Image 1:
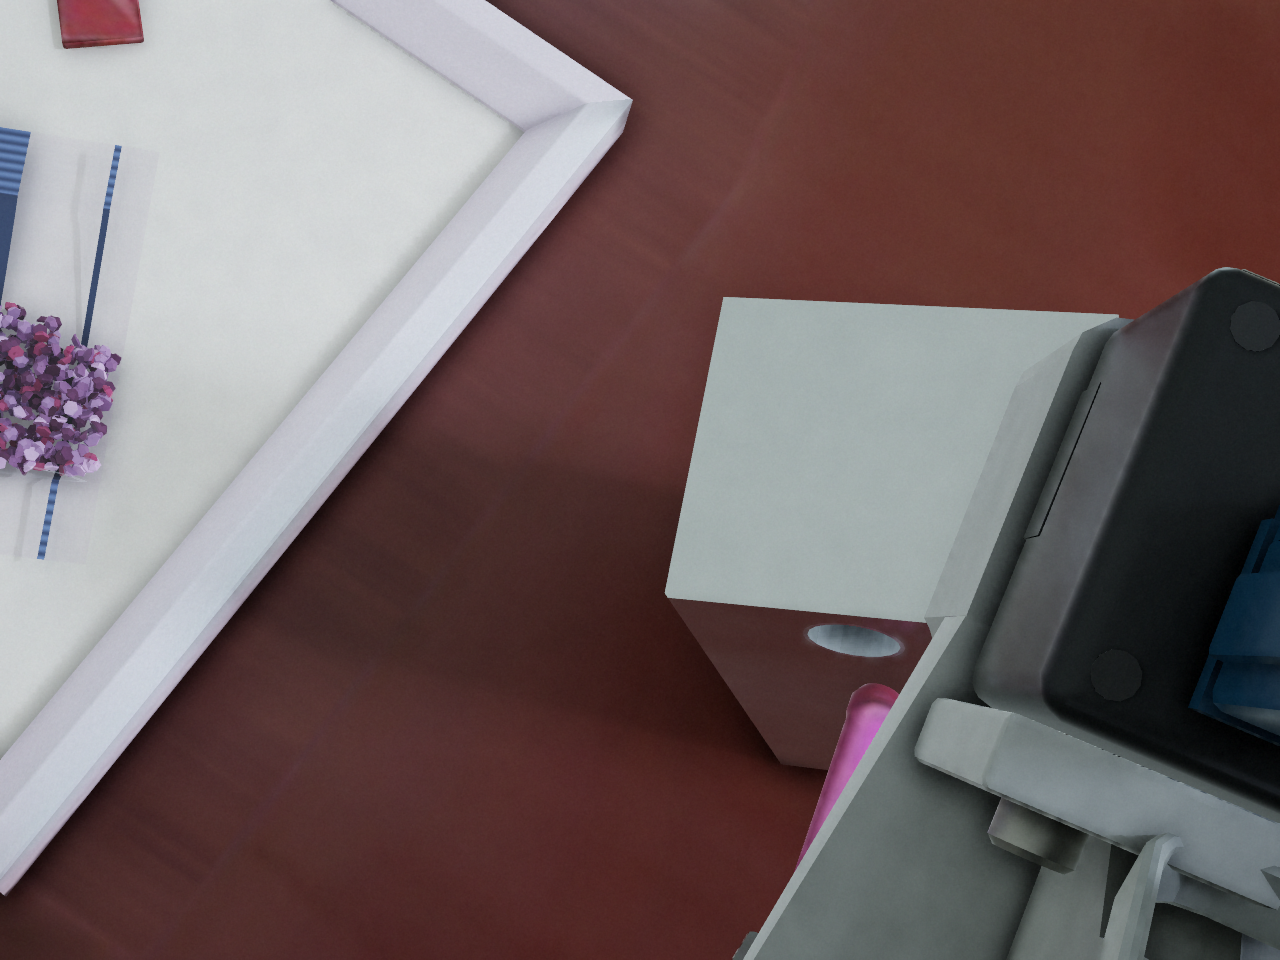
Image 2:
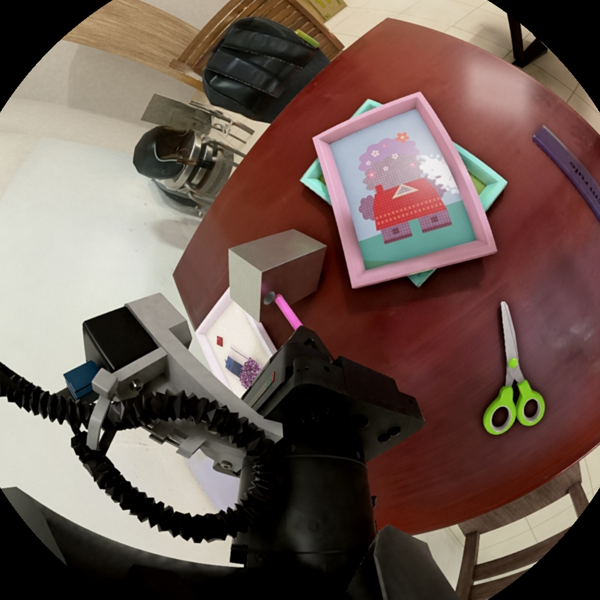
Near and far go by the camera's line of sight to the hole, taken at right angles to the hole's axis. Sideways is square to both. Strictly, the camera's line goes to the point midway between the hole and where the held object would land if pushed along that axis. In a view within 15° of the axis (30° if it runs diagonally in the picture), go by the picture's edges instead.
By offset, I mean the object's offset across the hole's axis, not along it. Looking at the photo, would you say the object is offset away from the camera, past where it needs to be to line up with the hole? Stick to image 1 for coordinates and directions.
Yes
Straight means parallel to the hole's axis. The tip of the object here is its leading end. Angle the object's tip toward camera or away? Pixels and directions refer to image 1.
toward
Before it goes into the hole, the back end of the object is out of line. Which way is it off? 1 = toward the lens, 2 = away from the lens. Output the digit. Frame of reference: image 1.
1
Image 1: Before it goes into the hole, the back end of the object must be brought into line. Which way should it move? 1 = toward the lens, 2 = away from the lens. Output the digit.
2
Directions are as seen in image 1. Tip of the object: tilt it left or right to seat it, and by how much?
Left by 8°
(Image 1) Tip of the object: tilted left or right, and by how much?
Right by 8°
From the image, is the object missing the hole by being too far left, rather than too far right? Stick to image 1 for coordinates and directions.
No
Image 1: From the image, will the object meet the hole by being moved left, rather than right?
Yes
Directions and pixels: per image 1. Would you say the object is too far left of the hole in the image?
No
